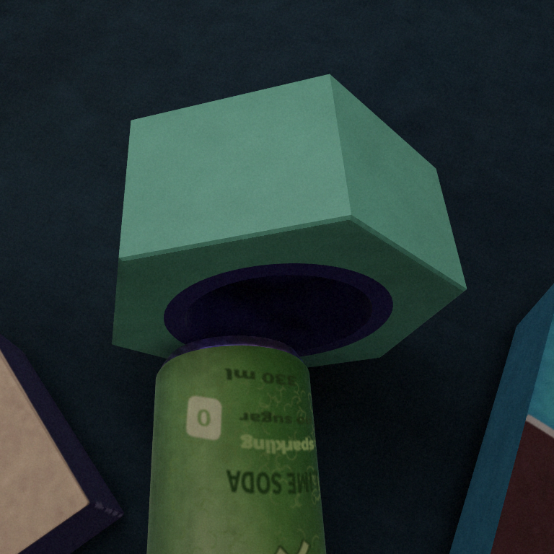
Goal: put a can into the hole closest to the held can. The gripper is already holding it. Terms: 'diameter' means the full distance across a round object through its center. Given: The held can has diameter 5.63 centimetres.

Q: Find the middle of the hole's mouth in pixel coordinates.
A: [279, 319]
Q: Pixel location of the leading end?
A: [233, 361]
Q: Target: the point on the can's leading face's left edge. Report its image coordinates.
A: [166, 364]
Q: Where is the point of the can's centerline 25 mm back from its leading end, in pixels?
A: [234, 427]
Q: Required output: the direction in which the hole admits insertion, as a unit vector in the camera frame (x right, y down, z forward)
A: [-0.06, -0.88, 0.48]
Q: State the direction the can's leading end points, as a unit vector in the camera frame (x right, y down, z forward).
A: [-0.06, -0.87, 0.49]
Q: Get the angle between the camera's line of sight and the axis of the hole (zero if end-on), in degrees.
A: 66
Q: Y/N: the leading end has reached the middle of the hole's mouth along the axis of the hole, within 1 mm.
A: Yes
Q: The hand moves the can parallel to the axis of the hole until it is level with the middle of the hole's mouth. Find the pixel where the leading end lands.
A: [233, 359]
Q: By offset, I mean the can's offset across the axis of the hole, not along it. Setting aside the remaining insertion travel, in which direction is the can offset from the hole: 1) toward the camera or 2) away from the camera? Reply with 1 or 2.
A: 2
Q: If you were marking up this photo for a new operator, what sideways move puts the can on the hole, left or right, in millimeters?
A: Right, 16.6 mm
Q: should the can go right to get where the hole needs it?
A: yes
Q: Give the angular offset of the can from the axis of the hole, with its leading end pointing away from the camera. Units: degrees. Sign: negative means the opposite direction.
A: 1
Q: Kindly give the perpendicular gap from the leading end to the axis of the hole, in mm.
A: 38.7
